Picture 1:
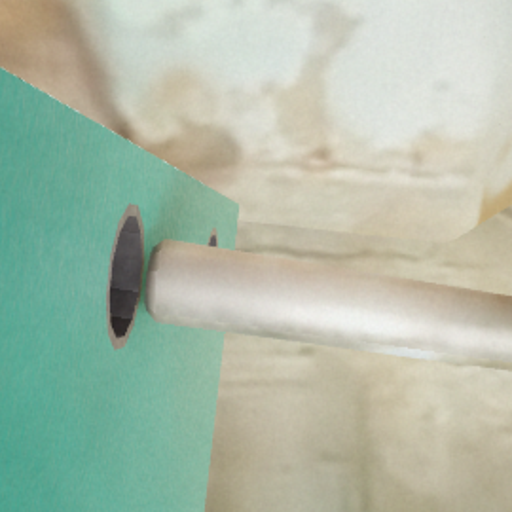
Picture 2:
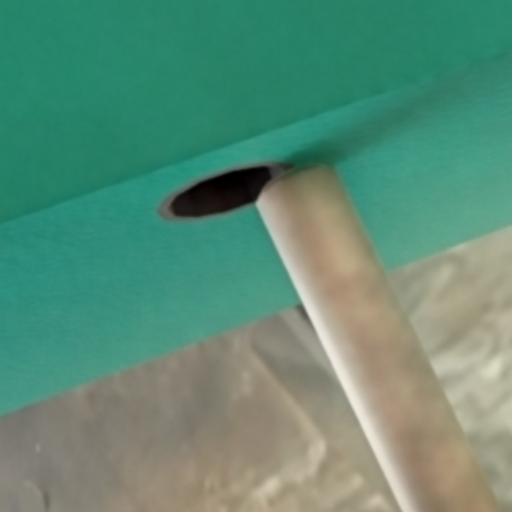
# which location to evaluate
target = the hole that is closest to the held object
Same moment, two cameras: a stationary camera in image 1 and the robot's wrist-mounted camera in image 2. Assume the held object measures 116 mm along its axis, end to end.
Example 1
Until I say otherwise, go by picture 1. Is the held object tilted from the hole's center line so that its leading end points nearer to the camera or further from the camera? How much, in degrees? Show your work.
If it were straight, the held object would be seen about 79° from end-on
It's seen about 83° from end-on
Its back end leans 83 - 79 = 4° further from the camera, so its leading end points nearer to the camera
So: 4 deg nearer
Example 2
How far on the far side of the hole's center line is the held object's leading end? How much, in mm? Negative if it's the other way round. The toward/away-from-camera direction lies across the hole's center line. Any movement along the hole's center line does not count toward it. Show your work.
Picture 1: leading end at [150, 278], hole at [126, 277]
Picture 2: leading end at [293, 179], hole at [228, 192]
Let g be the gap along the axis, d the offset away from picture 1's camera, and s the offset downward in picture 1
s ≈ -0.2 mm
In picture 1 it looks 2.5 mm out along the axis: 0.98 g + 0.21 d = 2.5
In picture 2 it looks 7.2 mm across the axis (right is positive): 1.0 d + 0.04 s = 7.2
Solving: g = 1.0 mm, d = 7.2 mm
So: +7.2
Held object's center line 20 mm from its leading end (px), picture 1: [324, 305]
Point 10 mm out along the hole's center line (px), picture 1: [222, 292]
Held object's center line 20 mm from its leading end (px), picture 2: [368, 336]
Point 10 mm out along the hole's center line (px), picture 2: [259, 274]
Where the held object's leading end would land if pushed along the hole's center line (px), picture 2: [289, 171]
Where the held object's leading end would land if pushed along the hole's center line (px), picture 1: [141, 277]
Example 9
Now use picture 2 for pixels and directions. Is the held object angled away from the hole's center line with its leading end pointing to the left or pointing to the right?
Left
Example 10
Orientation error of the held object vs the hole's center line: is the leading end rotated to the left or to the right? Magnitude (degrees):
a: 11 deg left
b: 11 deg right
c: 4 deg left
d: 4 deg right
c
